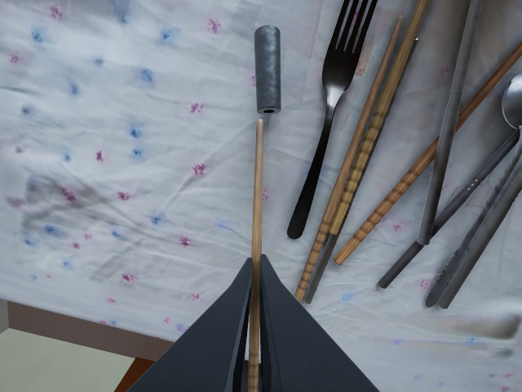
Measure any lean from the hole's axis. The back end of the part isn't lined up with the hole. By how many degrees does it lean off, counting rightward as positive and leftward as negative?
-4°
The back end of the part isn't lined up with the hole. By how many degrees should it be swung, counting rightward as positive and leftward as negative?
+4°
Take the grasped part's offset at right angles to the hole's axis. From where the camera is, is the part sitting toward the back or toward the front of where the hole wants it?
front
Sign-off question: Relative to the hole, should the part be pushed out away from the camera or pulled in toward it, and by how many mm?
Out away from the camera, 5 mm
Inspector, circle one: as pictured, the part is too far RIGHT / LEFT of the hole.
Left
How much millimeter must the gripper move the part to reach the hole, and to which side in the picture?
5 mm to the right
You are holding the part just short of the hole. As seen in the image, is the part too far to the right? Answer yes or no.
No
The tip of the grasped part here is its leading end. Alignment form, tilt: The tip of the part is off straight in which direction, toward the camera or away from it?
The tip is off straight by 4° away from the camera.
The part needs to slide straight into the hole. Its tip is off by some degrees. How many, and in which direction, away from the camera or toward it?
4 degrees, away from the camera.
